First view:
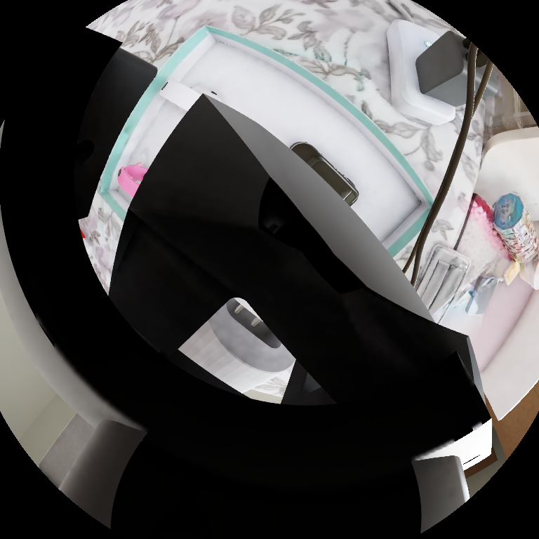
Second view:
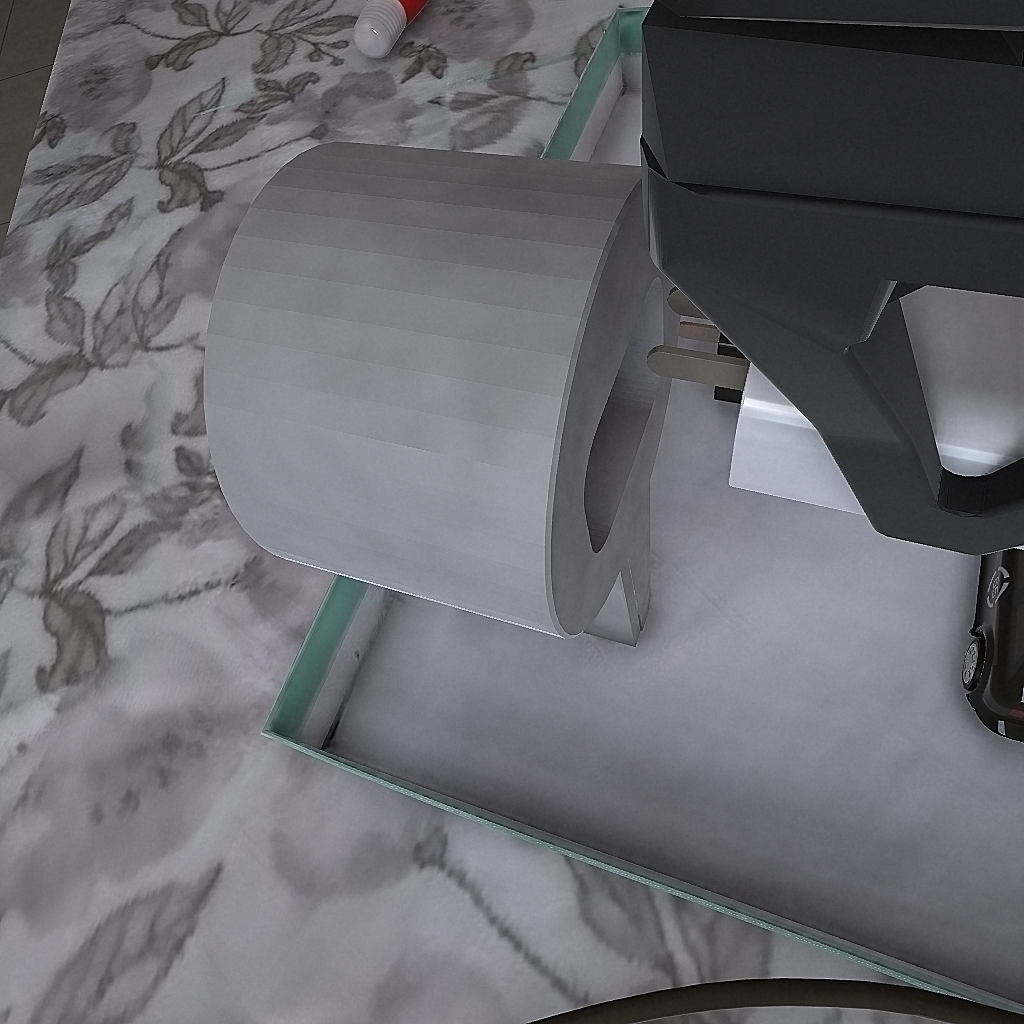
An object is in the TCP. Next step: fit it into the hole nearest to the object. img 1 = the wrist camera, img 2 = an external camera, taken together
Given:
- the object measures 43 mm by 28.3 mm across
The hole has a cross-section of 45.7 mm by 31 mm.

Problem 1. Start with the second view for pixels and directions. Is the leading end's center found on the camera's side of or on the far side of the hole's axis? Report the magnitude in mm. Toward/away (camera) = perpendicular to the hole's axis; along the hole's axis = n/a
camera's side, 4.3 mm
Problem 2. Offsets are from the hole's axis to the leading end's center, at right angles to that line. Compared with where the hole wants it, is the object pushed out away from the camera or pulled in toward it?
Pulled in
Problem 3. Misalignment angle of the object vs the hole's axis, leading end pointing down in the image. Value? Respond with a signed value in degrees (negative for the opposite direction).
-1
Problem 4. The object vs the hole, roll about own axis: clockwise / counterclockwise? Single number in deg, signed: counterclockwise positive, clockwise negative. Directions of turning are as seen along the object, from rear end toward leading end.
2
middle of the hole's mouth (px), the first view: (257, 318)
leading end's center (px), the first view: (243, 318)
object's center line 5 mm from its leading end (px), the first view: (248, 313)
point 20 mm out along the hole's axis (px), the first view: (277, 300)
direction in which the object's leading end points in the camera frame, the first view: [-0.66, 0.65, 0.38]
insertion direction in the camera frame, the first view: [-0.65, 0.65, 0.40]
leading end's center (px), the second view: (657, 327)
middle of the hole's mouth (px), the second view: (628, 416)
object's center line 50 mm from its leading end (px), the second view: (1002, 383)
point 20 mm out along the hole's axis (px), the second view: (747, 438)
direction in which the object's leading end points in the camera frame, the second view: [-0.93, -0.23, 0.30]
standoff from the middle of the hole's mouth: 2.8 mm
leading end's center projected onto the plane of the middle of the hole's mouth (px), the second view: (640, 324)
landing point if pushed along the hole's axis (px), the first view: (241, 320)
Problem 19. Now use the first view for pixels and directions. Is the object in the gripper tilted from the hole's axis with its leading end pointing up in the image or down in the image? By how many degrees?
0°
